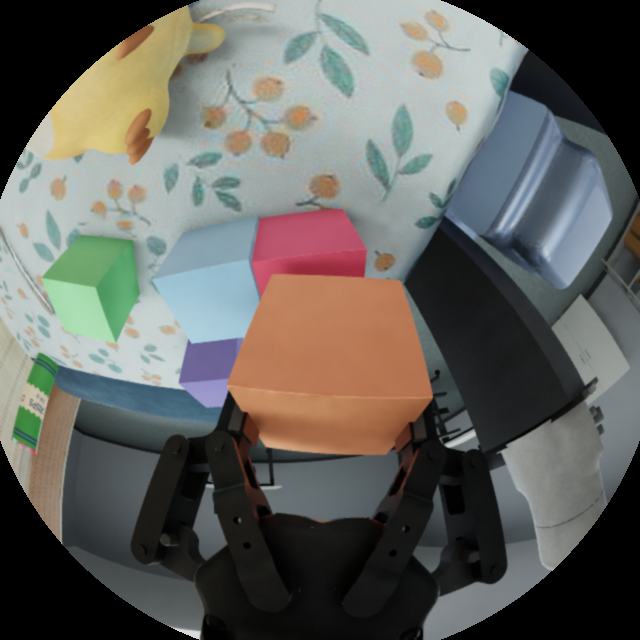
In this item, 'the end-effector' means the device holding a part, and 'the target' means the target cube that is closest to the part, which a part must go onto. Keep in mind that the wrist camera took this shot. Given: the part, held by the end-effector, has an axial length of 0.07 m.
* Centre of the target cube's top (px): (313,298)
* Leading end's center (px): (334,323)
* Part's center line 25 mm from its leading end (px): (332,355)
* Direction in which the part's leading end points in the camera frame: [0.08, -0.68, 0.73]
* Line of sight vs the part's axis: 43.5°
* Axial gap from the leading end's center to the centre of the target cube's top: 2.46 cm
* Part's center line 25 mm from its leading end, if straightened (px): (341,357)
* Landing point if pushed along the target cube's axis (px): (327,297)
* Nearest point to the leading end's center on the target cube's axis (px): (318,324)
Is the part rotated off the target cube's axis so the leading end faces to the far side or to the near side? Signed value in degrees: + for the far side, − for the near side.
7.0
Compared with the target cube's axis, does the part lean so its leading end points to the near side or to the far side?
Far side
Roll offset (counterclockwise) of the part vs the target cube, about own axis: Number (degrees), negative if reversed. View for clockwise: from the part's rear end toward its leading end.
-2.4
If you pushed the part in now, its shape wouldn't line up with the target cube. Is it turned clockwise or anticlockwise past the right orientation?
It's turned clockwise past it.
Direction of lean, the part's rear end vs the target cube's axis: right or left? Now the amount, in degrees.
11.5° left
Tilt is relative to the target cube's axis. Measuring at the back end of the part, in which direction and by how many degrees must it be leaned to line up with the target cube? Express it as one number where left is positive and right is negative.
-11.5°
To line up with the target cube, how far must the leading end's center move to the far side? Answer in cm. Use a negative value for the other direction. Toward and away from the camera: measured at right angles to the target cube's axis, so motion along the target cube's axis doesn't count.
-0.20
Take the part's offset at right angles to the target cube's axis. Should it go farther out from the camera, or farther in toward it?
Farther in toward the camera, 2.0 mm.
